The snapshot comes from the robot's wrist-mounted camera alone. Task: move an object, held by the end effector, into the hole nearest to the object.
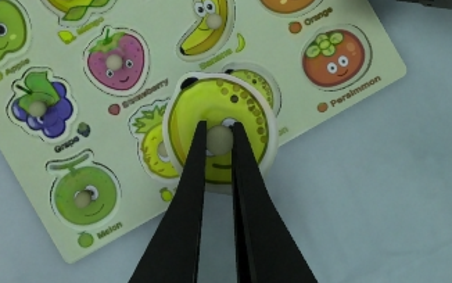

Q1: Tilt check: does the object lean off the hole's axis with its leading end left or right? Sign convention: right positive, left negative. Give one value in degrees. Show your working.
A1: Leading end at (219, 130)
10 mm back along its center line: (220, 137)
If it were straight, that would be at (220, 139)
The difference has a component of 0.1 px right
At about 2.44 px/mm, that's 0.1 / 2.44 = 0.0 mm
Its back end leans asin(0.0 / 10) = 0° that way
Final answer: 0
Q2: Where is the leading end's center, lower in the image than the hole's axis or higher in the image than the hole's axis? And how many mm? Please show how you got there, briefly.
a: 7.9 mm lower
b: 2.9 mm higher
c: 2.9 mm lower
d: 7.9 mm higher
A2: Leading end at (219, 130), hole at (246, 98)
Gap along the axis ≈ 91.9 mm
Pushed straight in, it lands at (216, 88)
Its miss has a component of 10.5 px up in the image
Scale that way ≈ 1.33 px/mm
Offset = 10.5 / 1.33 = 7.9 mm
Final answer: d
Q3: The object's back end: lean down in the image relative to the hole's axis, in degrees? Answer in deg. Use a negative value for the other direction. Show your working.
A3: Leading end at (219, 130)
10 mm back along its center line: (220, 137)
If it were straight, that would be at (220, 139)
The difference has a component of 1.8 px up in the image
At about 2.43 px/mm, that's 1.8 / 2.43 = 0.7 mm
Its back end leans asin(0.7 / 10) = 4° that way, so its leading end points down in the image
Final answer: -4
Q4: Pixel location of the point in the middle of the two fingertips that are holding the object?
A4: (219, 127)
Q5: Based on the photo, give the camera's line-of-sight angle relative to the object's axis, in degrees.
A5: 15 deg
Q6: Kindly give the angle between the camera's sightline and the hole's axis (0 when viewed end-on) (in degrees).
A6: 15 deg
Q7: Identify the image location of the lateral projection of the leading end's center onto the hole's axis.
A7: (270, 149)
